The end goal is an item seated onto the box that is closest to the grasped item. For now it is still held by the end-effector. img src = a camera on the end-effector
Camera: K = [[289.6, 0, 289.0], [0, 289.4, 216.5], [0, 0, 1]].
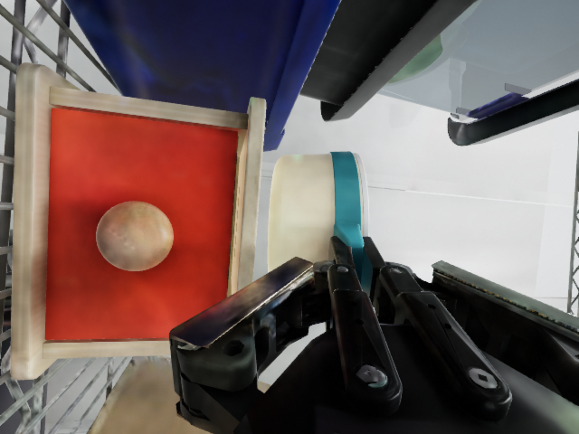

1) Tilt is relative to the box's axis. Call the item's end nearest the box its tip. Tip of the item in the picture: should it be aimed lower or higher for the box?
higher
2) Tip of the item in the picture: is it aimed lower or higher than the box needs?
lower
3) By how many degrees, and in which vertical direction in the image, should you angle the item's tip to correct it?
2° up
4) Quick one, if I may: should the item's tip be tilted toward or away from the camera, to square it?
Toward
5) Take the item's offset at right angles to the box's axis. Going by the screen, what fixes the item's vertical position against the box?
Bring it higher
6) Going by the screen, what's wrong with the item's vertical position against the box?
It's low
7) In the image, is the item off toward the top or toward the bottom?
Bottom
